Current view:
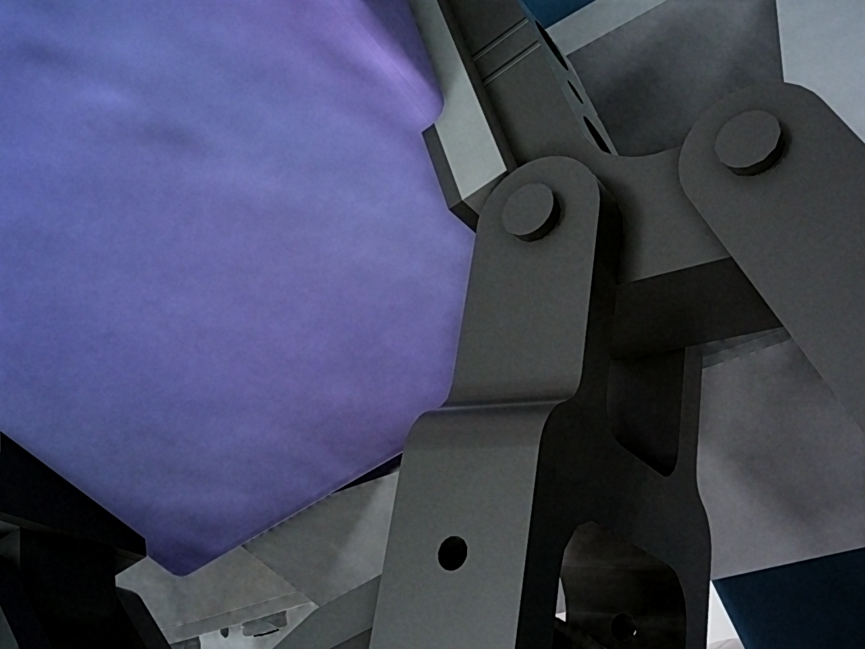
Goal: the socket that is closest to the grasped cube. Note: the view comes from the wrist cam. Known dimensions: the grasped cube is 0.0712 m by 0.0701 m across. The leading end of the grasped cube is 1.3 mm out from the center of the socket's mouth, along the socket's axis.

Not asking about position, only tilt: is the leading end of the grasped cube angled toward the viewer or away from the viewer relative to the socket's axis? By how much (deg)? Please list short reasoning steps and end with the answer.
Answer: Leading end at [383, 311]
50 mm back along its center line: [145, 58]
If it were straight, that would be at [142, 61]
The difference has a component of 0.2 px away from the viewer
At about 1.45 px/mm, that's 0.2 / 1.45 = 0.1 mm
Its rear end leans asin(0.1 / 50) = 0° that way
Final answer: 0°
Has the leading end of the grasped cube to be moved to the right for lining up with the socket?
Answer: yes
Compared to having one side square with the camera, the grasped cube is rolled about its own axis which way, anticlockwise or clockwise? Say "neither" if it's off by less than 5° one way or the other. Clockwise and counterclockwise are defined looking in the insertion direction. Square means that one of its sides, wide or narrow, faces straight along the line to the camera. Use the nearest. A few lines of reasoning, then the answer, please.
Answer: Across its leading end, its midline runs from [215, 418] to [578, 187]
Square to the camera, that would run from [215, 469] to [549, 155]
So it's rolled about 23° clockwise
Final answer: clockwise
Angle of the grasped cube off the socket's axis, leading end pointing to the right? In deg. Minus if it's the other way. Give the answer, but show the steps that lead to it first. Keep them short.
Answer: Leading end at [383, 311]
50 mm back along its center line: [145, 58]
If it were straight, that would be at [142, 61]
The difference has a component of 3.9 px to the right
At about 7.68 px/mm, that's 3.9 / 7.68 = 0.5 mm
Its rear end leans asin(0.5 / 50) = 1° that way, so its leading end points to the left
Final answer: -1
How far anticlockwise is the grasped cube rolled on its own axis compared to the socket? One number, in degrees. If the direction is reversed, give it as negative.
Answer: 15
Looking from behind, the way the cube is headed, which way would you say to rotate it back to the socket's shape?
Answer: Clockwise.
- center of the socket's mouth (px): [555, 171]
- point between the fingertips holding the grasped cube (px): [233, 187]
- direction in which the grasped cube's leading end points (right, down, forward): [0.59, 0.65, 0.48]
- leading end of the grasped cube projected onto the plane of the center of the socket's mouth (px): [388, 316]
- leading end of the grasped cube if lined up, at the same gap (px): [550, 166]
